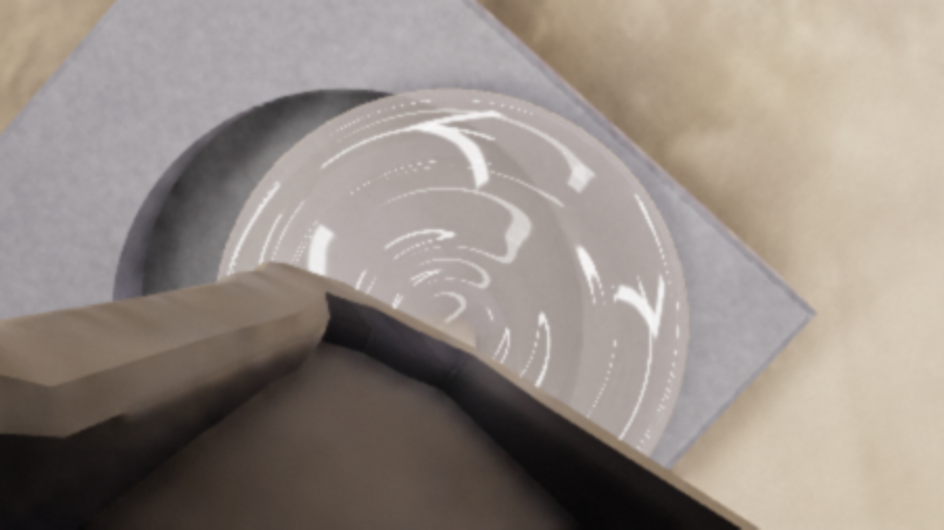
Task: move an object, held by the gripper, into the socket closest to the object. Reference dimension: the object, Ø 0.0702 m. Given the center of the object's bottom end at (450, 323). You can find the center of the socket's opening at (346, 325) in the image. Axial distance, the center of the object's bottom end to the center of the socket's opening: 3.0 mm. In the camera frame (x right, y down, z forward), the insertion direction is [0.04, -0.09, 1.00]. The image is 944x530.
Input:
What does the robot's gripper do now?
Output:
Shift the object 1.60 cm to the left and 0.10 cm toward the bottom of the picture. Then push it straight in.

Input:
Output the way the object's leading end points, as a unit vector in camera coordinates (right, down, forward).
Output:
[0.06, -0.09, 0.99]

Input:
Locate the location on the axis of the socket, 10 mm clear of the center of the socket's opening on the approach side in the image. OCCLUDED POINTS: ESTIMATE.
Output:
(337, 339)

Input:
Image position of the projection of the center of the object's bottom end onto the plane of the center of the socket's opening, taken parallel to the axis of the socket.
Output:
(451, 319)
